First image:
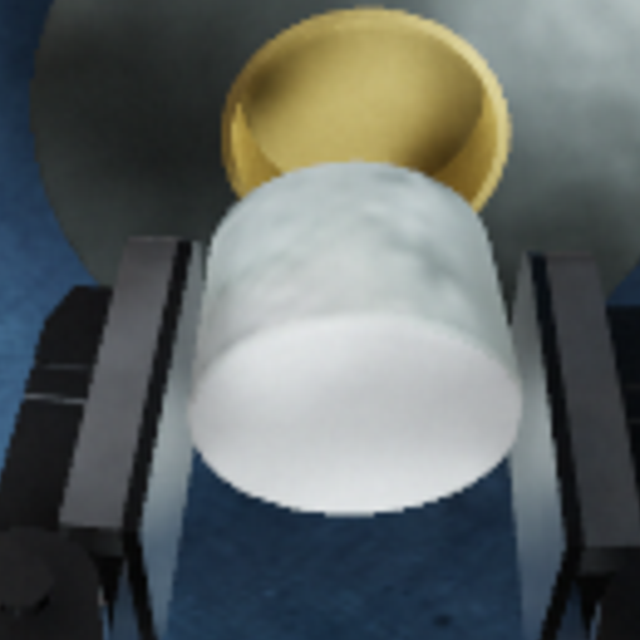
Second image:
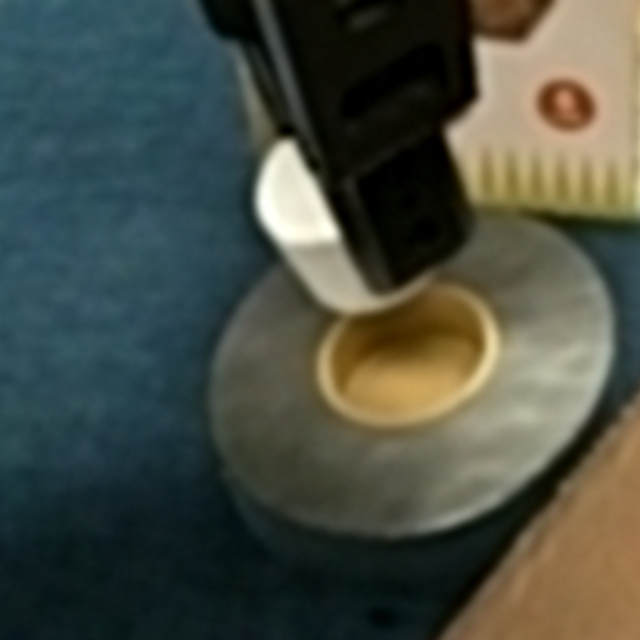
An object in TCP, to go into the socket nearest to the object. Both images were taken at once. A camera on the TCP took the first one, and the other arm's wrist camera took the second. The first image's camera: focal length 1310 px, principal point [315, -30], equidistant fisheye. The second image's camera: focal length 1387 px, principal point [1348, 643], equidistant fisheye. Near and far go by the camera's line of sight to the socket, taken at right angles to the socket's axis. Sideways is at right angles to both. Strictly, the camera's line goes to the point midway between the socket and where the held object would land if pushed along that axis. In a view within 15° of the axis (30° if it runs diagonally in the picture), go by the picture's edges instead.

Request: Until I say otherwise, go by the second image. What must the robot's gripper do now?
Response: Tilt the object's rear end 12 deg right and 5 deg away from the camera, pivoting on its leading end. Move the object 0.7 mm right and 2.4 mm towards the camera. Then guide it straight in.

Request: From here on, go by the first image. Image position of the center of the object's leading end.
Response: [349, 259]

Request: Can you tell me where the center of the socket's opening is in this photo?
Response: [365, 141]

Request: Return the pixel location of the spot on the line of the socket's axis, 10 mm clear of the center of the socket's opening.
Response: [367, 180]

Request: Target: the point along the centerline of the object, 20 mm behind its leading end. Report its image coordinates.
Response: [355, 403]

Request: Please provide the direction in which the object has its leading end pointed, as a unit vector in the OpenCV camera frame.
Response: [-0.01, -0.57, 0.82]

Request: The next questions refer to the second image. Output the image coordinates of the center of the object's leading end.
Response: [381, 243]

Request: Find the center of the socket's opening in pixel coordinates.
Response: [406, 350]

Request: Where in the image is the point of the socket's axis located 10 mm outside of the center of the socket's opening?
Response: [399, 315]

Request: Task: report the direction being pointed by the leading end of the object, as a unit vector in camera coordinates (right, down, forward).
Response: [-0.23, 0.36, 0.90]

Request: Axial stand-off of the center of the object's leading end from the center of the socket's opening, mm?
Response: 27.1 mm

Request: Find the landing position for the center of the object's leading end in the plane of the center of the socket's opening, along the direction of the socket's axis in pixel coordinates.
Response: [401, 343]

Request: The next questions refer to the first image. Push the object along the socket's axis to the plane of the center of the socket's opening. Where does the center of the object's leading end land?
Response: [346, 140]
